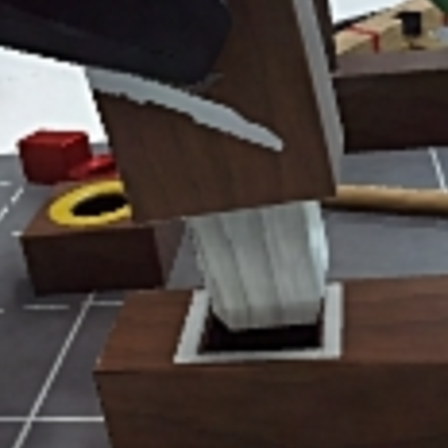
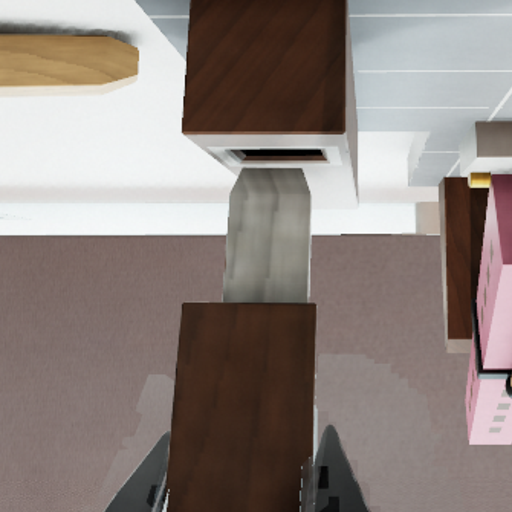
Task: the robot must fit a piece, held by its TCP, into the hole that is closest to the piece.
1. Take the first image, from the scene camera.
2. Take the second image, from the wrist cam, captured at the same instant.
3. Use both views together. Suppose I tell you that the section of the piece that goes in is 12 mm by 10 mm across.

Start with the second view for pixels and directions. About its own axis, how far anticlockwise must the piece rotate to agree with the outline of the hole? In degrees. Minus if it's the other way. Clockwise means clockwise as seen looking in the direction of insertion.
3

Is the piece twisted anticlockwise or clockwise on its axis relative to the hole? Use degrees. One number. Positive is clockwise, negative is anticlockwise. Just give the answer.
3
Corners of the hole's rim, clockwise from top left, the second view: [227, 149], [321, 149], [326, 163], [242, 163]
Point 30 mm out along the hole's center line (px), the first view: [223, 61]
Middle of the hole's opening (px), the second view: [279, 156]

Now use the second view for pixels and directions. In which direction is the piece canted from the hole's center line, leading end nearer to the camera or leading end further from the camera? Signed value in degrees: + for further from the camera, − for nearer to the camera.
5
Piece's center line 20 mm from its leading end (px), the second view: [265, 344]

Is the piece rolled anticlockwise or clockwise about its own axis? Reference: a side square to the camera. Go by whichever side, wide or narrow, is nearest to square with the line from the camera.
Anticlockwise
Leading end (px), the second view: [274, 175]

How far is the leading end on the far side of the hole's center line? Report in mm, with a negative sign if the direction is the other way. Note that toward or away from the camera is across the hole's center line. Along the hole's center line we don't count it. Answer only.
2

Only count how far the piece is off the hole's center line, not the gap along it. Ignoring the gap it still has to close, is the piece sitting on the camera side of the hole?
No
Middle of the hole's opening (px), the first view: [262, 321]
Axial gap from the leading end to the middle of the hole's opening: 2 mm
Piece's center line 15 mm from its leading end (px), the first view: [248, 184]
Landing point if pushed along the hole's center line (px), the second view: [274, 158]
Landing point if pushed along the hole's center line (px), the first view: [279, 324]
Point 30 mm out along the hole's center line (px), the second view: [271, 419]
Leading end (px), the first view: [277, 308]

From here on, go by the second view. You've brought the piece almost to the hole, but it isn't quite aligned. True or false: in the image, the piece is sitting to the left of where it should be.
True

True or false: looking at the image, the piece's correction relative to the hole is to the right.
True

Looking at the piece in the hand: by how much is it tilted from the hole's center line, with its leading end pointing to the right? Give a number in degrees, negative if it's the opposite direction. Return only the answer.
1
